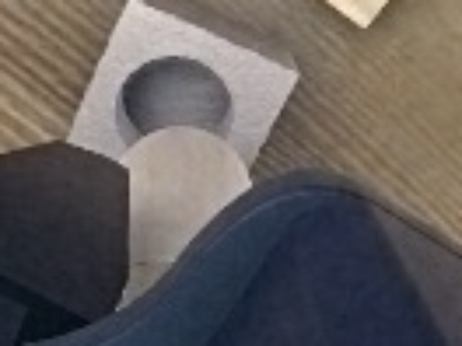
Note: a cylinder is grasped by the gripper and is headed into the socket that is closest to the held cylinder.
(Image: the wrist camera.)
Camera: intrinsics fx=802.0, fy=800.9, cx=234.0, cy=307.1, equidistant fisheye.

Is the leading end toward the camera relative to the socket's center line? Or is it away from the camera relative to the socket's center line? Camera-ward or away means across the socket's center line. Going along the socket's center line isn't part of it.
away
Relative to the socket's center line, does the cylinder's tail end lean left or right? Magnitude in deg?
1.0 degrees right
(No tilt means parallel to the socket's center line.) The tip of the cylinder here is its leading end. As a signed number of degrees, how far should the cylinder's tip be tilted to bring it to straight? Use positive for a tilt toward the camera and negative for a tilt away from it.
+8.5°
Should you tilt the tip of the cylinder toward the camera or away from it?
toward
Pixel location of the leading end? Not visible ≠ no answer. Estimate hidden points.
(180, 195)
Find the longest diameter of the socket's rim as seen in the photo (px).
119
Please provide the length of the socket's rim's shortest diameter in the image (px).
113
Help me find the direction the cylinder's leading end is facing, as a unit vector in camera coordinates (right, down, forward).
[-0.07, -0.36, 0.93]
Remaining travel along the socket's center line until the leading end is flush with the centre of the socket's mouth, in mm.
Unclear at this size: probably 29 to 51 mm. A closer look would help.
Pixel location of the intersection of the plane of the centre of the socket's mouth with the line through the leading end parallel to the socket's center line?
(184, 137)
